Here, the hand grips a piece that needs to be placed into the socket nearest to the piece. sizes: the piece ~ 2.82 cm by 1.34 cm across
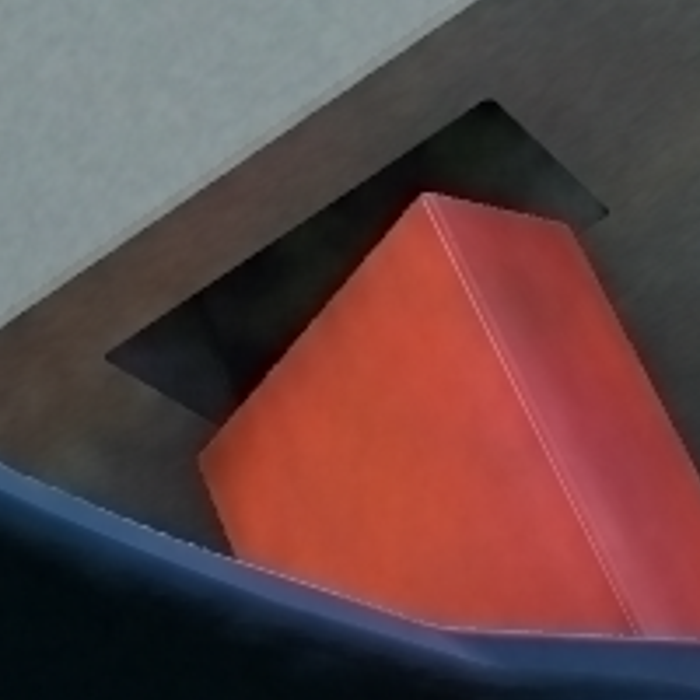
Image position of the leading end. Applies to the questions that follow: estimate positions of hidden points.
(376, 341)
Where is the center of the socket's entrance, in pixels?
(360, 284)
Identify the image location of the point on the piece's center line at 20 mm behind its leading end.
(485, 579)
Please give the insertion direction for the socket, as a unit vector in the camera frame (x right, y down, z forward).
[-0.31, -0.84, 0.44]
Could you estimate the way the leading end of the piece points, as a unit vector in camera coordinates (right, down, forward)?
[-0.38, -0.83, 0.42]
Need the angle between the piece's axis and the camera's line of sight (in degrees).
57 degrees
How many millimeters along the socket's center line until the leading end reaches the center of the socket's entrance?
5 mm
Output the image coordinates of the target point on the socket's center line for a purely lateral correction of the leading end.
(381, 342)
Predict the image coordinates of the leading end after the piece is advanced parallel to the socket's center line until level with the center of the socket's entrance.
(355, 283)
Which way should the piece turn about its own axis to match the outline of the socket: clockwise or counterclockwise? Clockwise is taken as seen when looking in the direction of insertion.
Clockwise
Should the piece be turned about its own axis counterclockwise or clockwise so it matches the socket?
Clockwise
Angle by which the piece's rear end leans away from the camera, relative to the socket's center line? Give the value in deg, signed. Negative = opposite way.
1
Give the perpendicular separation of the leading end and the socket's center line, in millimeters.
0 mm
